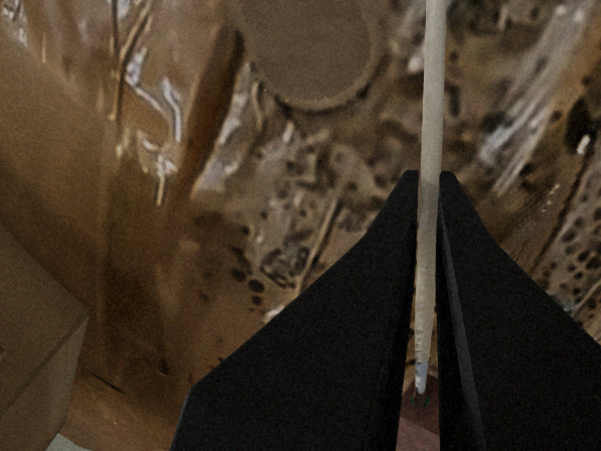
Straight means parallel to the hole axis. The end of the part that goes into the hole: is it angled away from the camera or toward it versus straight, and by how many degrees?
Away from the camera, 2°
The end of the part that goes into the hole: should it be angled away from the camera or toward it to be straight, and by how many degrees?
Toward the camera, 2°
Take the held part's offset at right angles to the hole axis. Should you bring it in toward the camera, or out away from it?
Out away from it
